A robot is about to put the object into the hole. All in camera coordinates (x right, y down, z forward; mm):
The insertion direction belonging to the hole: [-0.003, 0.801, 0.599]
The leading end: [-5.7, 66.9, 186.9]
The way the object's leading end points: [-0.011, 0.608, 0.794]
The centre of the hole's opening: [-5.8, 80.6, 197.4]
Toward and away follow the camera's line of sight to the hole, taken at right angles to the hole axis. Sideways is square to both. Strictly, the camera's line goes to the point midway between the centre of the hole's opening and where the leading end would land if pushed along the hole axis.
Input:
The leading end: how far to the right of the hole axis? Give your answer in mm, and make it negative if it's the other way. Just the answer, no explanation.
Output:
+0.1

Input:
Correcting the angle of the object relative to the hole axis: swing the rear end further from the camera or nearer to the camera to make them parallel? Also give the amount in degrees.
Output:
16° further

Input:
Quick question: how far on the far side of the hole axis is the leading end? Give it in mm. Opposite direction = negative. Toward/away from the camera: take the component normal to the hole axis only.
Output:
-0.2
